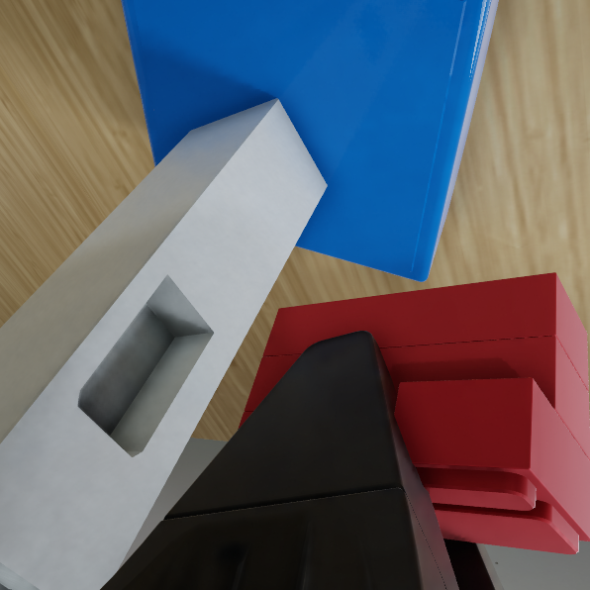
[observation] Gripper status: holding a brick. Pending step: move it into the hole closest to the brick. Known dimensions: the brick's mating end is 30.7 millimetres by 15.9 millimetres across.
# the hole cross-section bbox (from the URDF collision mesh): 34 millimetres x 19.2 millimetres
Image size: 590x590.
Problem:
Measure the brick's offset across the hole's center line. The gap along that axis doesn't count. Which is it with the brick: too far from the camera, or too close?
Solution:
Too close to the camera, 3.5 mm.

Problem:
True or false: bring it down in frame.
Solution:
False

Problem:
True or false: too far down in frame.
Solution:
True

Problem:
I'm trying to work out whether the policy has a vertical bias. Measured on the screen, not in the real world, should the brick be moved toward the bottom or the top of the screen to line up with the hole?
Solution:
Top

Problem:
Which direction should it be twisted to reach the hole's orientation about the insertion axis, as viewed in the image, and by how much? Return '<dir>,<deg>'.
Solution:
clockwise,12

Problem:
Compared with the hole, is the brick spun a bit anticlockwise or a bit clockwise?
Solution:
anticlockwise

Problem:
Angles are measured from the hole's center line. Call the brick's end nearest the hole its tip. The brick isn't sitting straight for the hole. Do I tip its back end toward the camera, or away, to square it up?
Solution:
Away

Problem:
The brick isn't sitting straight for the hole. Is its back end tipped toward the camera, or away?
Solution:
Toward

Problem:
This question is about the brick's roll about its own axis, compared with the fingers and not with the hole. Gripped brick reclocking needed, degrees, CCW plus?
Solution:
-12°

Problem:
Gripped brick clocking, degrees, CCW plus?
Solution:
+12°

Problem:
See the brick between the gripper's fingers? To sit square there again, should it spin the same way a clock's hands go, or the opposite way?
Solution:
It should spin the same way as a clock's hands, by 12°.
